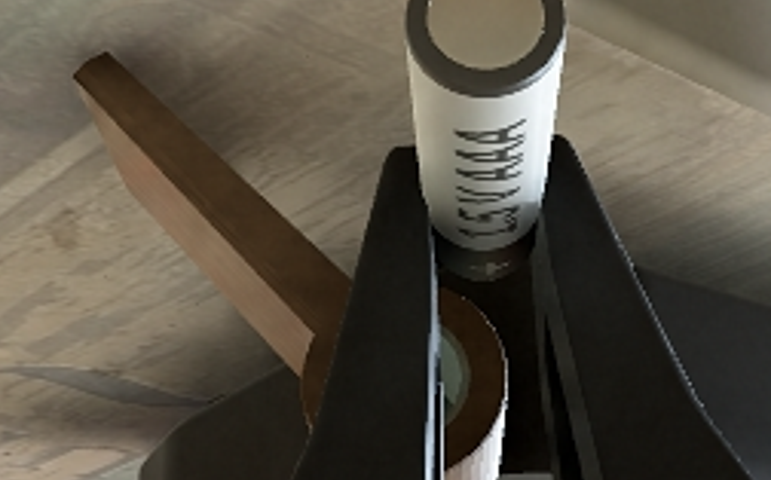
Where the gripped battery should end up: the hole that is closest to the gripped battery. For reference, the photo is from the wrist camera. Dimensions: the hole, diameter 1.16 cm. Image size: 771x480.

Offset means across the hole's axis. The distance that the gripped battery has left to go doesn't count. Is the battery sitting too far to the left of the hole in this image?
No
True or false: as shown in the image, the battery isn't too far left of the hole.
True
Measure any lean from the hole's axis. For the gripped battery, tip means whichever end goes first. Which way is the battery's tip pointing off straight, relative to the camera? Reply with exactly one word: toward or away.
away
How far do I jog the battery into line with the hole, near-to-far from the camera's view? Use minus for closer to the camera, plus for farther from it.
-7.0 mm
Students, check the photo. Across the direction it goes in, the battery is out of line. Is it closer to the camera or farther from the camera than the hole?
Farther
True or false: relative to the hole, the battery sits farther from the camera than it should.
True
